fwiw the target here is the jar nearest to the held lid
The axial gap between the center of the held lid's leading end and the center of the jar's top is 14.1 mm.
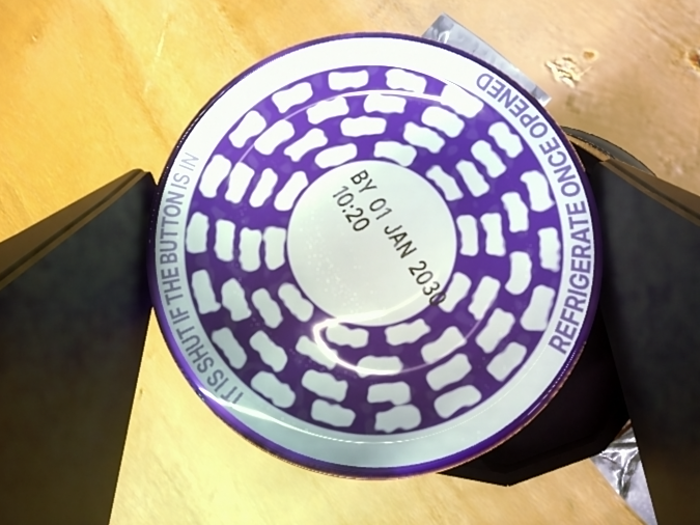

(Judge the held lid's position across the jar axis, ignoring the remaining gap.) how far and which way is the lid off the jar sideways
13.9 mm left

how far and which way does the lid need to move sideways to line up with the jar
13.9 mm right

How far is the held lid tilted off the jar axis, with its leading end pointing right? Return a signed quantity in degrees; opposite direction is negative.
-16

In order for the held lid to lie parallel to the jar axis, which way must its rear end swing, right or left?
left

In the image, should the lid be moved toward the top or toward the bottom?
Bottom

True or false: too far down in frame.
False

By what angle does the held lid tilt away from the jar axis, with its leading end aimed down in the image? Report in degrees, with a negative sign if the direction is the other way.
9
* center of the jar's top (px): (473, 297)
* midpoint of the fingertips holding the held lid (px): (362, 183)
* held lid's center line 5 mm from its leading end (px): (370, 244)
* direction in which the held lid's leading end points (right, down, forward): [0.05, 0.22, 0.98]
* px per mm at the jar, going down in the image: 6.1
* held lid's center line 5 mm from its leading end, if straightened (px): (360, 249)
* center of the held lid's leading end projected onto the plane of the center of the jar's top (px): (390, 253)
